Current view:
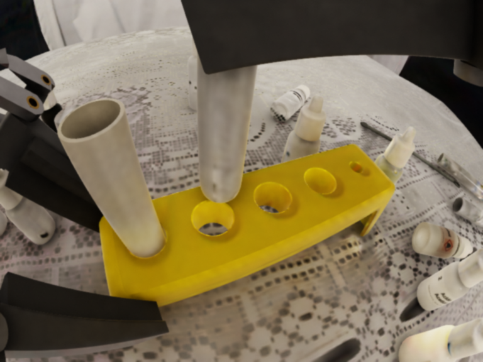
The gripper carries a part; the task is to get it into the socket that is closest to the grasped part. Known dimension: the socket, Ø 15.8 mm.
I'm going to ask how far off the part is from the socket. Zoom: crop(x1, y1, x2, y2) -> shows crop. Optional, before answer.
crop(90, 20, 380, 310)
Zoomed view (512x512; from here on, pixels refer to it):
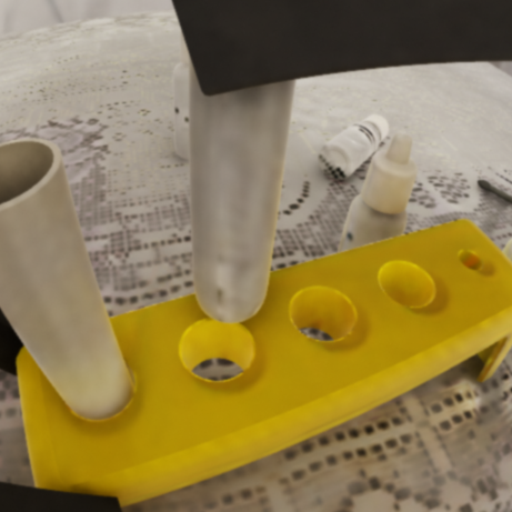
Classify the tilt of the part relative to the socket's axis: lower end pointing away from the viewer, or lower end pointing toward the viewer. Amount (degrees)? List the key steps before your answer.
If it were straight, the part would be seen about 38° from end-on
It's seen about 44° from end-on
Its rear end leans 44 - 38 = 6° away from the viewer, so its lower end points toward the viewer
So: 6° toward
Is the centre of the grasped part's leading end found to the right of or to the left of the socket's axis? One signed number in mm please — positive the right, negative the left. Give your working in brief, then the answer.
Lower end at (229,305), socket at (217,347)
Gap along the axis ≈ 4.2 mm
Pushed straight in, it lands at (229,316)
Its miss has a component of 12.0 px to the right
Scale that way ≈ 4.42 px/mm
Offset = 12.0 / 4.42 = 2.7 mm
So: +2.7
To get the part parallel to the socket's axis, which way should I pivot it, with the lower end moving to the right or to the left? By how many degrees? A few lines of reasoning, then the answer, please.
Lower end at (229,305)
30 mm back along its center line: (235,188)
If it were straight, that would be at (234,197)
The difference has a component of 1.0 px to the right
At about 5.69 px/mm, that's 1.0 / 5.69 = 0.2 mm
Its rear end leans asin(0.2 / 30) = 0° that way
So: 0°
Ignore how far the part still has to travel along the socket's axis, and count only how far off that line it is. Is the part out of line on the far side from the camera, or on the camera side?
On the far side from the camera, 8.7 mm.
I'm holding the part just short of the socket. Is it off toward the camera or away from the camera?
It's off away from the camera.
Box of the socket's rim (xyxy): [181, 318, 253, 379]
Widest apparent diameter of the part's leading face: 59 px
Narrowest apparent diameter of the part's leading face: 42 px
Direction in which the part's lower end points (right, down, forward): [-0.09, 0.72, 0.68]
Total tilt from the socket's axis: 5°
